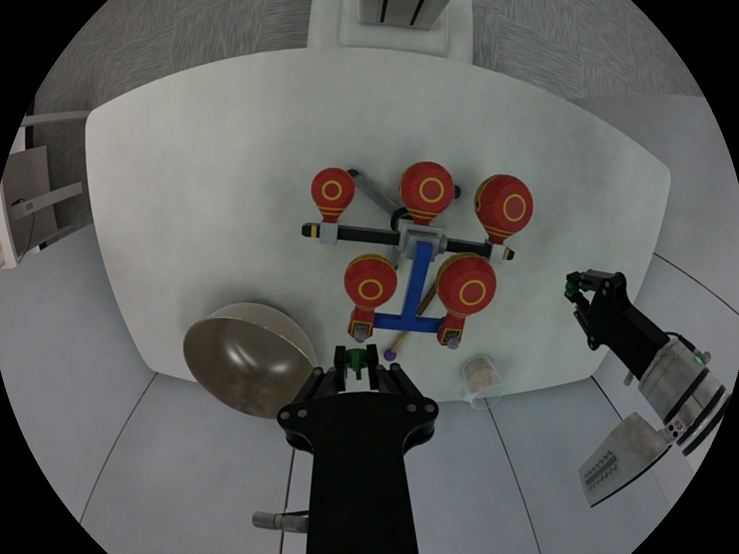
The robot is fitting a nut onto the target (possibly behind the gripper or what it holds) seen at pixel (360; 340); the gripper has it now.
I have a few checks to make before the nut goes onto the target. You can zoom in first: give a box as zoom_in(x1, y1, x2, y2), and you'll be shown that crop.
zoom_in(300, 310, 400, 410)
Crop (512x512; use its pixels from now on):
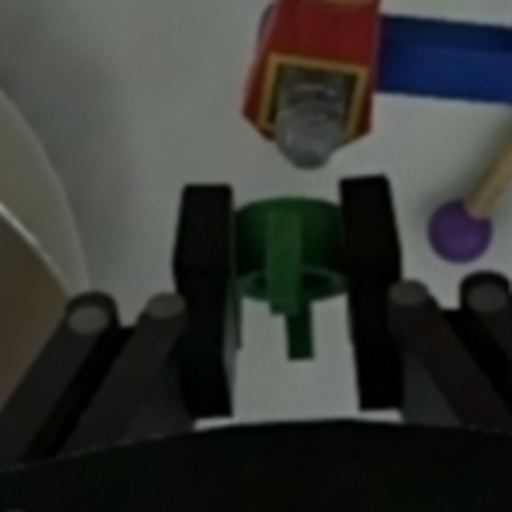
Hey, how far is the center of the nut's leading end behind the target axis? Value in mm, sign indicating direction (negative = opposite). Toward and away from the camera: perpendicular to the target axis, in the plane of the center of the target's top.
0.0
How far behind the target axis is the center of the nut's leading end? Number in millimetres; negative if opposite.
0.0
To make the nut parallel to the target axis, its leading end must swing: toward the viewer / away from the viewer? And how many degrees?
Away, 26°
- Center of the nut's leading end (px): [290, 216]
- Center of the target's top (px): [309, 159]
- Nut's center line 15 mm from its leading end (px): [292, 313]
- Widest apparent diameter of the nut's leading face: 122 px
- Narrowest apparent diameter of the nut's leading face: 43 px
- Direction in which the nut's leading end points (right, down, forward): [-0.04, -0.80, 0.60]
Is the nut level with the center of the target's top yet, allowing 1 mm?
No
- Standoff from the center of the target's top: 13.1 mm
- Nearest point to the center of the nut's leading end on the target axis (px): [309, 217]
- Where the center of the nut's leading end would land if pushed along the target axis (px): [291, 159]
